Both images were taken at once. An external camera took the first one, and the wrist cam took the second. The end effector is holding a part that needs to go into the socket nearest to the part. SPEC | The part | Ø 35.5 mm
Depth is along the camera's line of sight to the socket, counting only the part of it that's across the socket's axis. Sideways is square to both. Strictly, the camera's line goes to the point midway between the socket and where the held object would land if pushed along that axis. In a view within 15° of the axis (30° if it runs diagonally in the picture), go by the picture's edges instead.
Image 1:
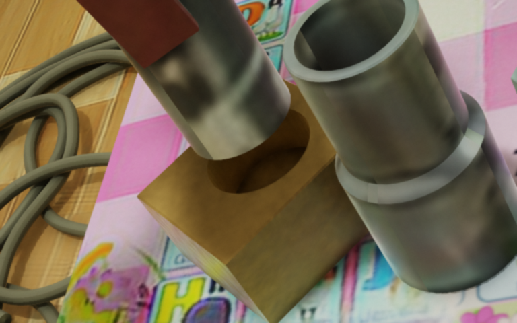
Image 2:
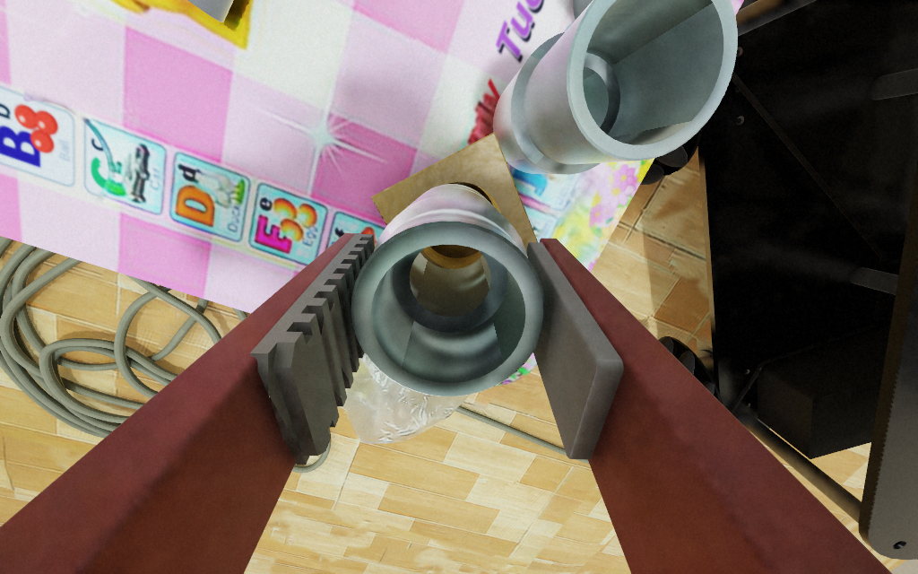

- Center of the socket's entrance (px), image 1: (257, 149)
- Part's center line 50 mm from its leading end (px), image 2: (450, 274)
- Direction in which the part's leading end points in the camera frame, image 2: [-0.01, -0.36, 0.93]

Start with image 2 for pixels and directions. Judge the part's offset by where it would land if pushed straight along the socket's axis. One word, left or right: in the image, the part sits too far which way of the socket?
left

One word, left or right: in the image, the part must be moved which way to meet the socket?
right
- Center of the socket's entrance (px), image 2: (459, 227)
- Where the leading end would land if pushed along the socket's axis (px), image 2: (451, 227)
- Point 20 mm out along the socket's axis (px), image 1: (229, 106)
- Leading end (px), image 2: (452, 232)

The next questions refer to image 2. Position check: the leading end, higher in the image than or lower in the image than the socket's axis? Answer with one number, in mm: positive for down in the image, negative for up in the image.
-0.2
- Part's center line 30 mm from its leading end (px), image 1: (194, 49)
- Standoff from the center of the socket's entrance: 11.9 mm
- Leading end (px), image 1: (240, 118)
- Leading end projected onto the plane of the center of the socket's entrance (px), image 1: (256, 143)

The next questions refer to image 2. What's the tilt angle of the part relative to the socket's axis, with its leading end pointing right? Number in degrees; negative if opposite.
2

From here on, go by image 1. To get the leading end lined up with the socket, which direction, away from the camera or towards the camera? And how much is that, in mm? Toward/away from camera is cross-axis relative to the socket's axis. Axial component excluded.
Towards, 3.3 mm
